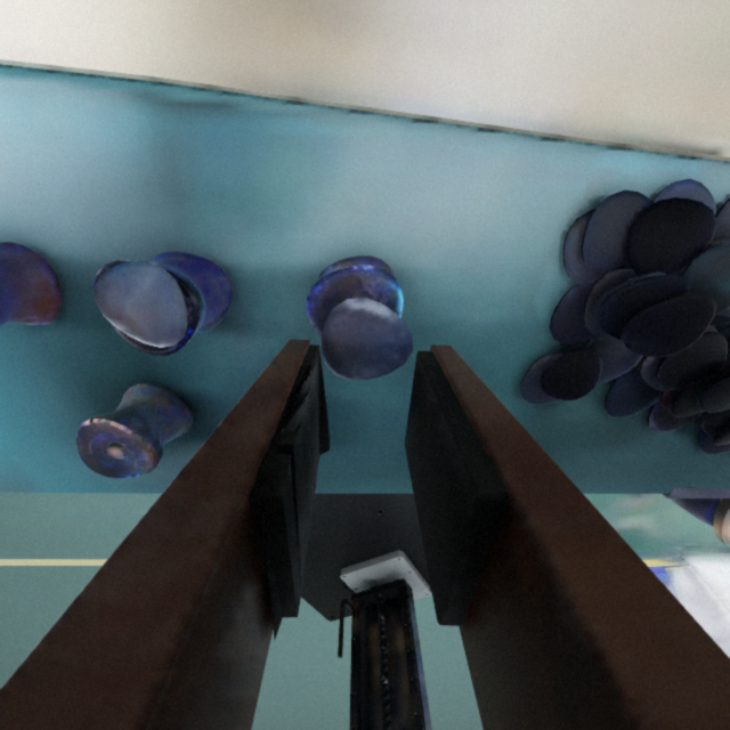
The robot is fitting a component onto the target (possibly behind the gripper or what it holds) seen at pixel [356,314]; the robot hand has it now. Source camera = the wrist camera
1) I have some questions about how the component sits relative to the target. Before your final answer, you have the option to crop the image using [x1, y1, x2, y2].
[260, 240, 500, 480]
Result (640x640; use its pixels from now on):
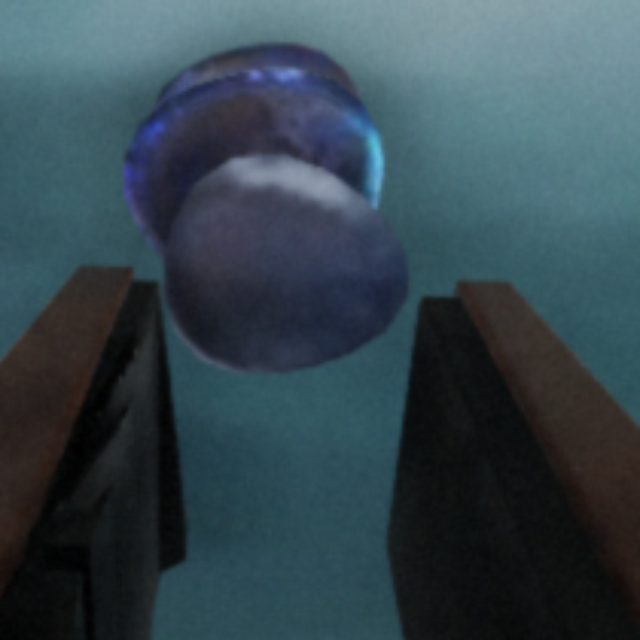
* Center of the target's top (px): (257, 199)
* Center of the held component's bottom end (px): (280, 271)
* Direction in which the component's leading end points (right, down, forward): [-0.01, -0.54, 0.84]
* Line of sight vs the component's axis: 28°
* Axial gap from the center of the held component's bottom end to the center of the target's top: 8 mm
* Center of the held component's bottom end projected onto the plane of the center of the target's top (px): (279, 238)
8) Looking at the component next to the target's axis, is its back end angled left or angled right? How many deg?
0°
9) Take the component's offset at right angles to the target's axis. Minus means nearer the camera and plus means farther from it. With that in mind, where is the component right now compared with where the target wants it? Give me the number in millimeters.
+4 mm
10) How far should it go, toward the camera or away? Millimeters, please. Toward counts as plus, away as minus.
+4 mm
